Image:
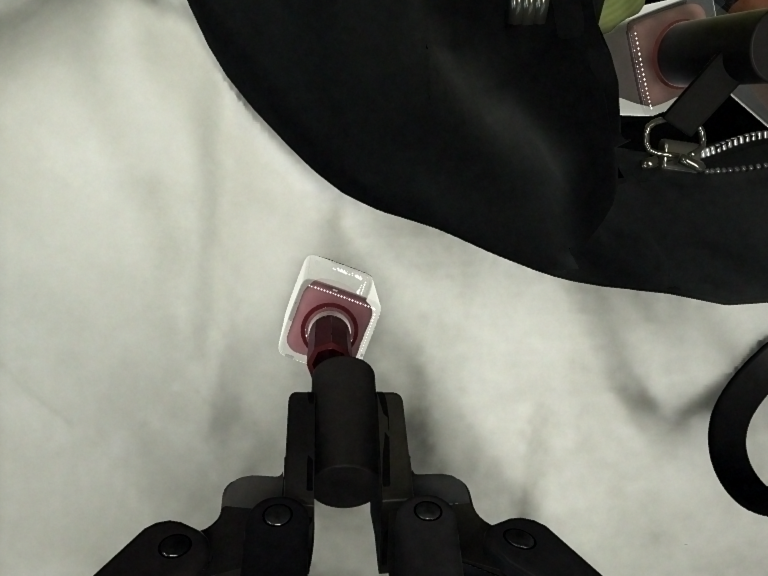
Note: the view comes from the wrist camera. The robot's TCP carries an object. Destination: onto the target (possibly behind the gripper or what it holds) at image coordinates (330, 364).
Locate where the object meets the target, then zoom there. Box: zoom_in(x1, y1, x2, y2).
zoom_in(220, 280, 490, 550)
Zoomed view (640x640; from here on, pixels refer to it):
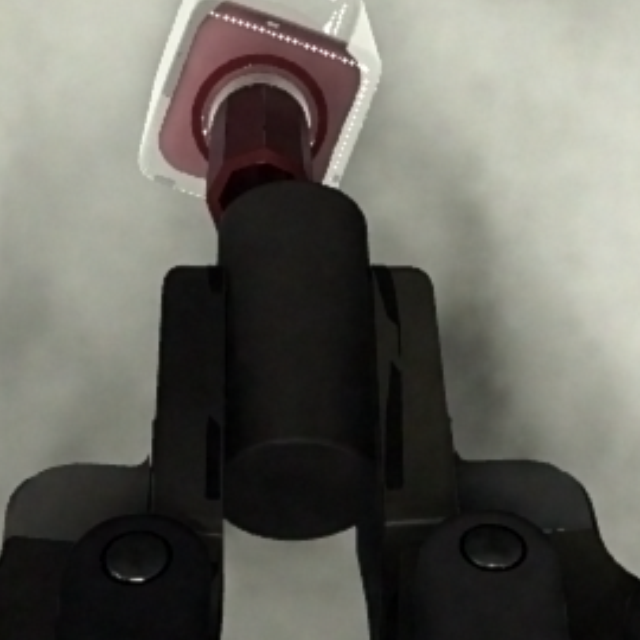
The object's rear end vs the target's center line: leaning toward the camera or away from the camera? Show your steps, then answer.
If it were straight, the object would be seen about 21° from end-on
It's seen about 47° from end-on
Its rear end leans 47 - 21 = 26° away from the camera, so its leading end points toward the camera
Answer: away
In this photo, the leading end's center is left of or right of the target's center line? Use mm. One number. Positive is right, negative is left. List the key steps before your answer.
Leading end at (292, 230), target at (261, 201)
Gap along the axis ≈ 4.4 mm
Pushed straight on, it lands at (291, 217)
Its miss has a component of 30.3 px right
Scale that way ≈ 8.7 px/mm
Offset = 30.3 / 8.7 = 3.5 mm
Answer: 3.5
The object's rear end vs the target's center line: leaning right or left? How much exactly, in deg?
1° left
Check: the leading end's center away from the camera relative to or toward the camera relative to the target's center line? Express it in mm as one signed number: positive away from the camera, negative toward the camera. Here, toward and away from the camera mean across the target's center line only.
2.1
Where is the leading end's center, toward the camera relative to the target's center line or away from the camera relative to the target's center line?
away
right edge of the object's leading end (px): (367, 228)
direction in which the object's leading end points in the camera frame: [-0.06, -0.64, 0.77]
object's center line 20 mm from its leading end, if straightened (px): (297, 301)
